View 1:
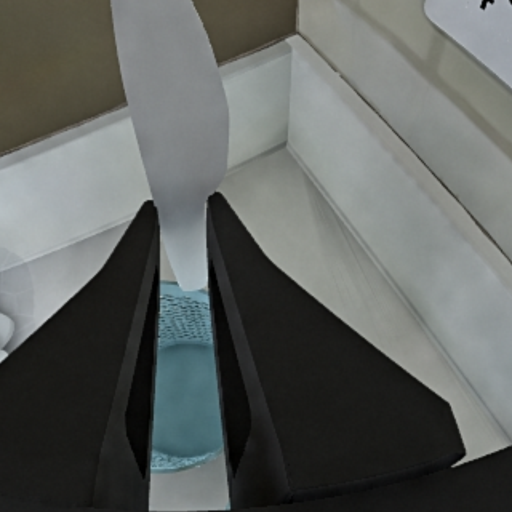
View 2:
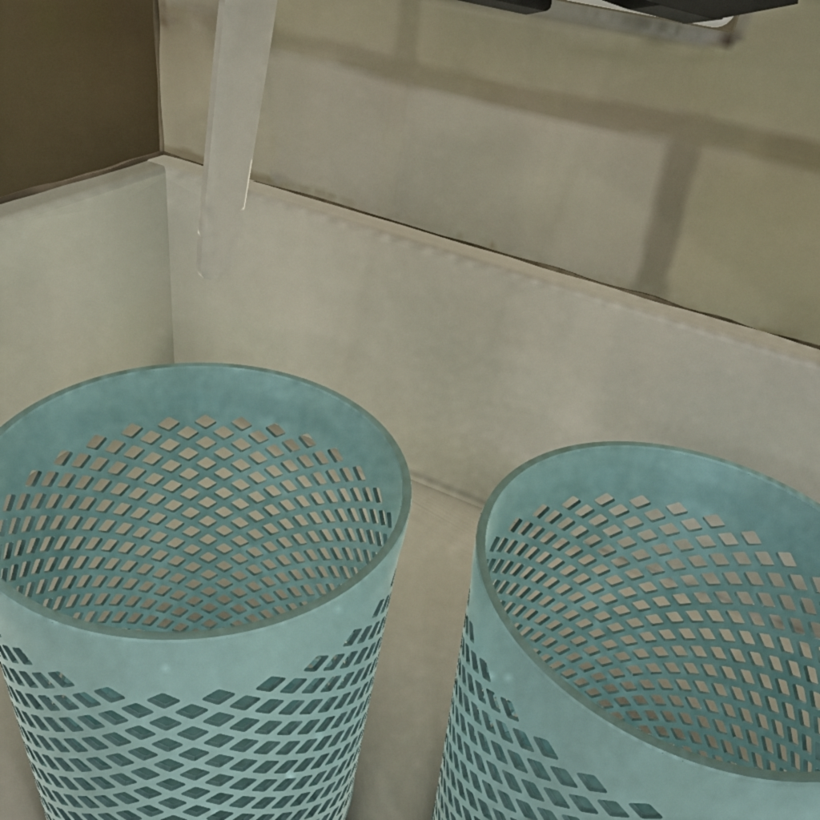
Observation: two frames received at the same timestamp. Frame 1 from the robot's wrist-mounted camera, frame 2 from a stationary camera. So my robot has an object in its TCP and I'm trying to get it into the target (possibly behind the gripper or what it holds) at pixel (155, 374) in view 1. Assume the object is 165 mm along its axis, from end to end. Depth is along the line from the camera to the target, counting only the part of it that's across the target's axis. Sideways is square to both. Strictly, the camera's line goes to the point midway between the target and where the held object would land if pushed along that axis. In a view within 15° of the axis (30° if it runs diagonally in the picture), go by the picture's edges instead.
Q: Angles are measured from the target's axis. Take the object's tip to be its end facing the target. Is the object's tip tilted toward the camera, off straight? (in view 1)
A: No.
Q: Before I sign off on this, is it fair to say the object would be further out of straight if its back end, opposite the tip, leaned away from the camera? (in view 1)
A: No
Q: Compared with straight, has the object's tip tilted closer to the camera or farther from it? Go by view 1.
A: Farther from the camera.
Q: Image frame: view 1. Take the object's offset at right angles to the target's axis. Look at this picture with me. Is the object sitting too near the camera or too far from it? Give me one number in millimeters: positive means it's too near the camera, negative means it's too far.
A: -16.3 mm
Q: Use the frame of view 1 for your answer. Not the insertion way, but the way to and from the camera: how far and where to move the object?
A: 16.3 mm closer to the camera
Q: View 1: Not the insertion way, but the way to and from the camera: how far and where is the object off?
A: 16.3 mm too far from the camera
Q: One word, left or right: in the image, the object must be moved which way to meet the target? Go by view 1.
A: left
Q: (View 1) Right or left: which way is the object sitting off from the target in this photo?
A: right
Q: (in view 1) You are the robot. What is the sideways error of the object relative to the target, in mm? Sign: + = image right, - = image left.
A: +33.6 mm
